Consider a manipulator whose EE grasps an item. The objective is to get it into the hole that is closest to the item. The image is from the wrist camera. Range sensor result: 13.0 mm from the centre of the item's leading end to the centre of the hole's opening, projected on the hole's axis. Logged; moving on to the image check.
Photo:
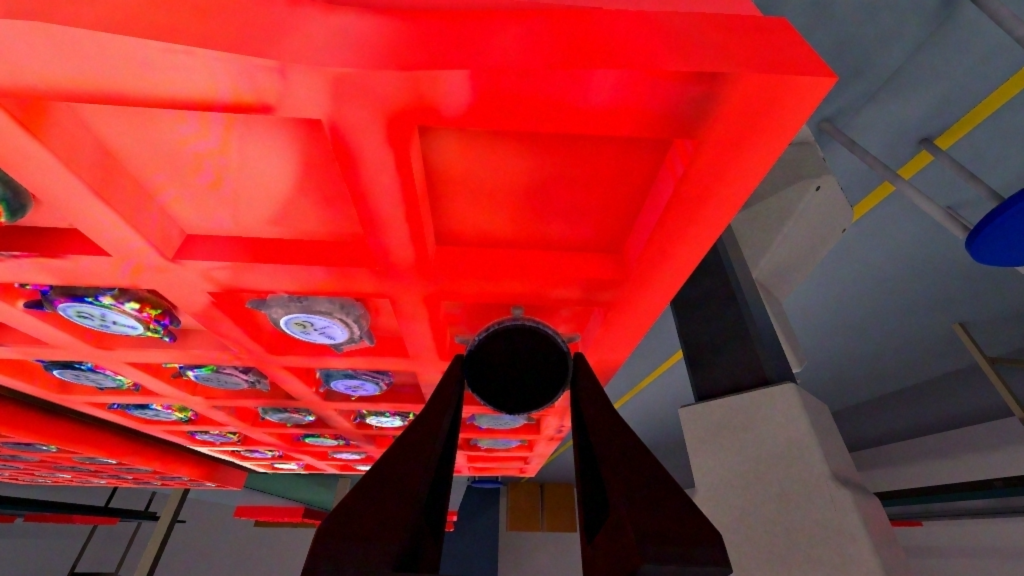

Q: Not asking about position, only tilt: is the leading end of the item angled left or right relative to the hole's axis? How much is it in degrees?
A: Left, 1°
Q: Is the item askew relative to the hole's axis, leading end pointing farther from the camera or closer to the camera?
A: Farther
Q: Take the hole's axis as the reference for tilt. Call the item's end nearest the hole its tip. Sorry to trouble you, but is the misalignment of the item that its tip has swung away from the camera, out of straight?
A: Yes
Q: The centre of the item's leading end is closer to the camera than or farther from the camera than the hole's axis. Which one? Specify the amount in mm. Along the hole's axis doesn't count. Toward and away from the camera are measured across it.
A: Closer, 6.2 mm
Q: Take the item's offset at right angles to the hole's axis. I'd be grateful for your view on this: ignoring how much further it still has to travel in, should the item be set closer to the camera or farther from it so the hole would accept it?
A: farther
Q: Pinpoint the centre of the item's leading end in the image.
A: (517, 357)
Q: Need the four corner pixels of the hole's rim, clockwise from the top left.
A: (435, 300), (611, 307), (581, 363), (447, 358)
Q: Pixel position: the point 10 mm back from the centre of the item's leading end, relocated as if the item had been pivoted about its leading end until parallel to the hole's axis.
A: (517, 381)
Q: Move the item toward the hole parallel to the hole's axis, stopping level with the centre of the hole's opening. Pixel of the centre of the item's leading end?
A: (517, 329)
